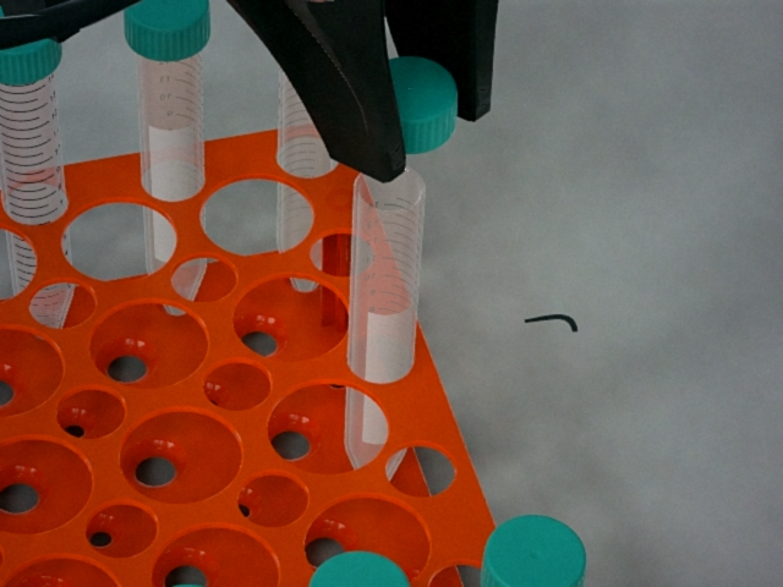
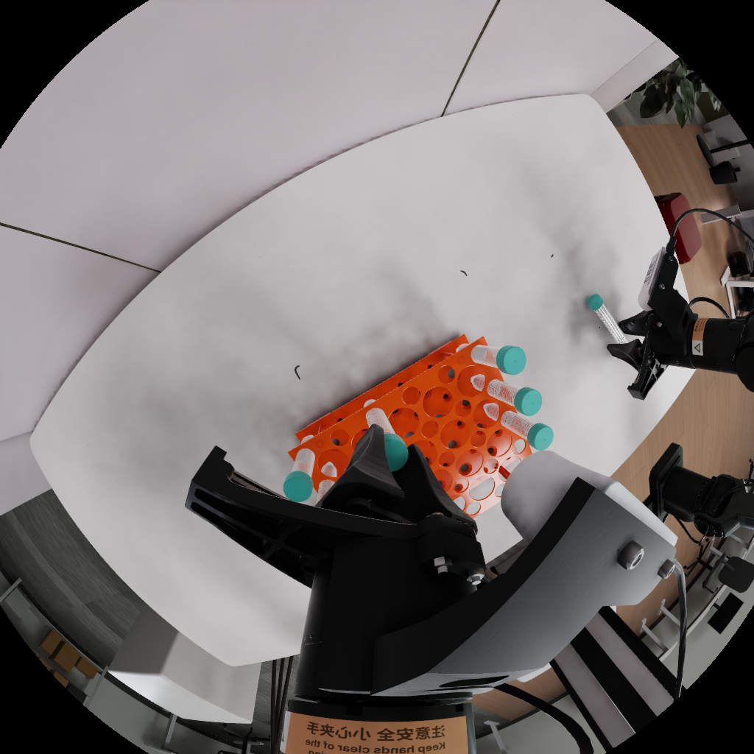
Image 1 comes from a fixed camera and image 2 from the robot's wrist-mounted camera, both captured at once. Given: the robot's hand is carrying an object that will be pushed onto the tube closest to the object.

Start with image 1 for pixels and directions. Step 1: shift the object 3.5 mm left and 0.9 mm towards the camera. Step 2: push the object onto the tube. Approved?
Yes. It's already straight, so go ahead.
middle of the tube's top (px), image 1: [389, 188]
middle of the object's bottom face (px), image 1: [408, 120]
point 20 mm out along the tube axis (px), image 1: [392, 126]
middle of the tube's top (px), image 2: [385, 441]
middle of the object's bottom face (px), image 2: [388, 449]
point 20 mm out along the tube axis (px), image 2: [390, 453]
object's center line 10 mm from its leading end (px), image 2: [390, 455]
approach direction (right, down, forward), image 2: [-0.11, -0.16, 0.98]
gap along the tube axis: 21.0 mm
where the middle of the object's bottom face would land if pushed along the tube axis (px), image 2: [383, 437]
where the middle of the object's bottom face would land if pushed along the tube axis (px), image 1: [405, 186]
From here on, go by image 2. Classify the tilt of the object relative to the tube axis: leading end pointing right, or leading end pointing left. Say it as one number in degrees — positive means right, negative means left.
-1
